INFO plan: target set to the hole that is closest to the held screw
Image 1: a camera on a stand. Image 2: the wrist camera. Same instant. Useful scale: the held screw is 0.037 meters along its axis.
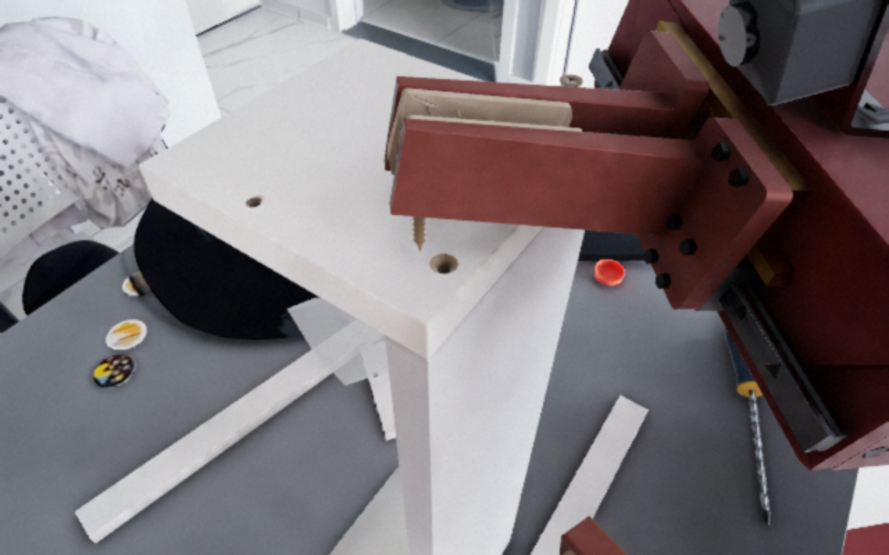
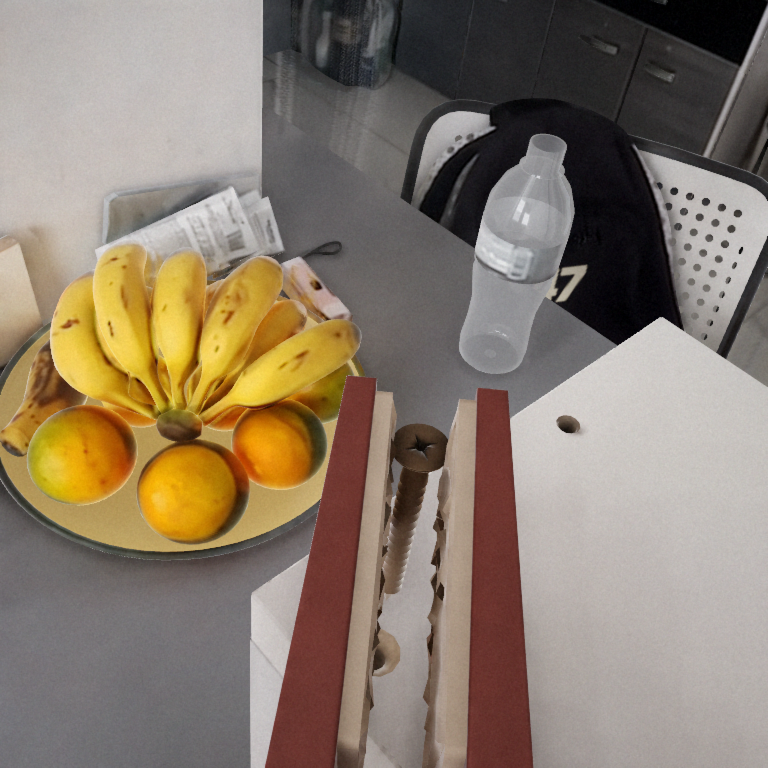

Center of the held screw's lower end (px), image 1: [420, 252]
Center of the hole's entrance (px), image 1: [443, 263]
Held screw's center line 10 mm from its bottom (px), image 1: [419, 223]
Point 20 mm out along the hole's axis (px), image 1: [444, 206]
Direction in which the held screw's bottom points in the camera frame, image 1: [-0.01, 0.68, 0.73]
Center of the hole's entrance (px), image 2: [375, 651]
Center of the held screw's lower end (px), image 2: [386, 600]
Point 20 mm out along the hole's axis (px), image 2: [390, 581]
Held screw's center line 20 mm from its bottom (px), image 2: [403, 524]
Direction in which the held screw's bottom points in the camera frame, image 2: [-0.11, 0.69, 0.72]
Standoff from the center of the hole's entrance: 4.5 mm
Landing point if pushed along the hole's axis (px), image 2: [383, 615]
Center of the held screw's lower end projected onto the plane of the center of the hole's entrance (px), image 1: [420, 264]
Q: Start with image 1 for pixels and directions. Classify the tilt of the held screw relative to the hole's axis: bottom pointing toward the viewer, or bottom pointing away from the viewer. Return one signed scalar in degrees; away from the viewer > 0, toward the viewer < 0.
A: 0
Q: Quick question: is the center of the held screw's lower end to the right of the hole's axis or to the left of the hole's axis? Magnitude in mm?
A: 6.2 mm left
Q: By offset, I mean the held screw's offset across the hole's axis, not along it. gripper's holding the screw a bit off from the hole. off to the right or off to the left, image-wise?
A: to the left
